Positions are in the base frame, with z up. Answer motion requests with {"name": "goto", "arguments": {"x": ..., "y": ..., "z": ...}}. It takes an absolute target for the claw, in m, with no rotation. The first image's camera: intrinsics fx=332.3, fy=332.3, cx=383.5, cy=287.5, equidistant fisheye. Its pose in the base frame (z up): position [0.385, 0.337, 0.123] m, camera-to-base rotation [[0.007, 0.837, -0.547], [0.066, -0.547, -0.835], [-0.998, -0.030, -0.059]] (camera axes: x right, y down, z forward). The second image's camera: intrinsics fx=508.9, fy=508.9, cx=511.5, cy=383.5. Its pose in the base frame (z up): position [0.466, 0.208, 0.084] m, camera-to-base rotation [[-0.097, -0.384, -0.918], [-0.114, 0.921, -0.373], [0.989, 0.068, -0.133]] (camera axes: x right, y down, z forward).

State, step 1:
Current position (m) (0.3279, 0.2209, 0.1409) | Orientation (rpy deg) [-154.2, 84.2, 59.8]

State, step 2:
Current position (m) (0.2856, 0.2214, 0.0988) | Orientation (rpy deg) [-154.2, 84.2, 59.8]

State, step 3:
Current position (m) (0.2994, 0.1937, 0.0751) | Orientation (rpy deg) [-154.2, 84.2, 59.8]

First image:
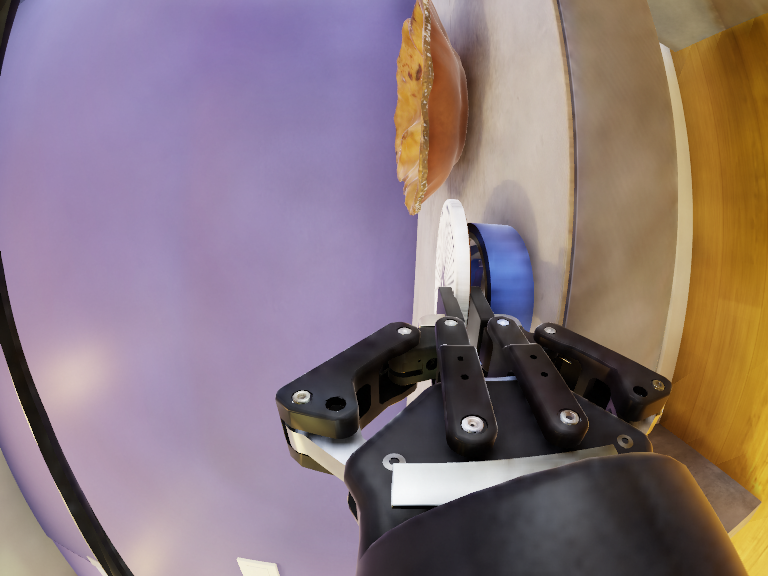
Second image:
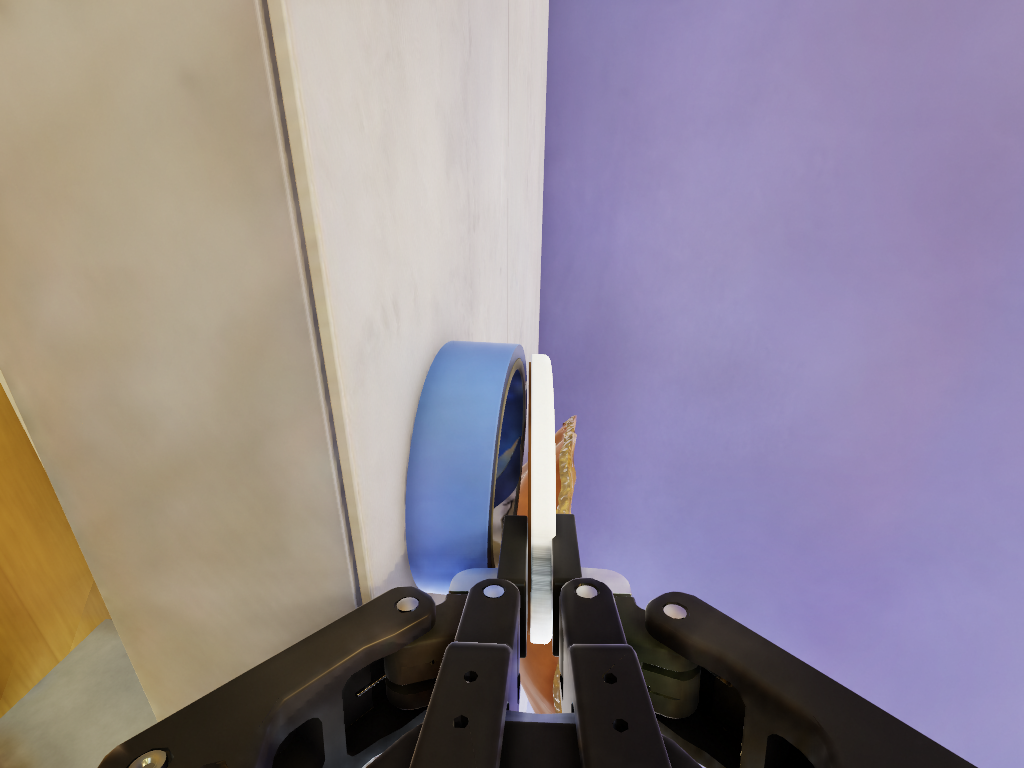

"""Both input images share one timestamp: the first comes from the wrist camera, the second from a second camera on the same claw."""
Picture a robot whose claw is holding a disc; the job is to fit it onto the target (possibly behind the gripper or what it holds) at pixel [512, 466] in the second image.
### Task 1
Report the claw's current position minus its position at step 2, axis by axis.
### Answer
(0.0138, -0.0277, -0.0237)
